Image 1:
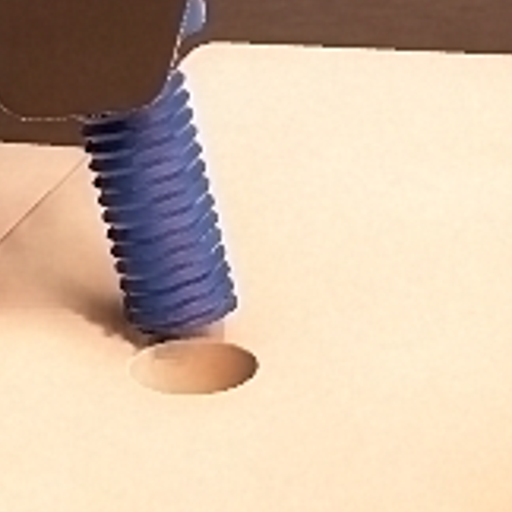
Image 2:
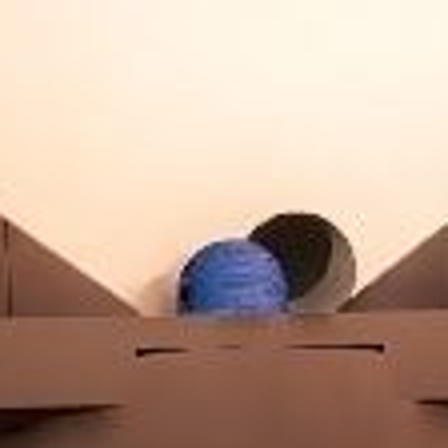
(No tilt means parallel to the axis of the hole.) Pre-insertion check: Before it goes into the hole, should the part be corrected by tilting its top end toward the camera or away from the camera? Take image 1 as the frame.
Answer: Its top end should be tilted 5° toward the camera.
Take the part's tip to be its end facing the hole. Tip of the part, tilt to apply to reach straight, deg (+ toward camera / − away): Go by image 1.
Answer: -5°
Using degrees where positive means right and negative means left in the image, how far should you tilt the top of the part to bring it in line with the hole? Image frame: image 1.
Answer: 11°
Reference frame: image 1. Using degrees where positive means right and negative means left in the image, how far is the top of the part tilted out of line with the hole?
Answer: -11°
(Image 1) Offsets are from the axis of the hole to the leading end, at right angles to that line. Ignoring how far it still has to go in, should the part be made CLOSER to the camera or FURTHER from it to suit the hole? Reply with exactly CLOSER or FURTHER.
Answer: CLOSER
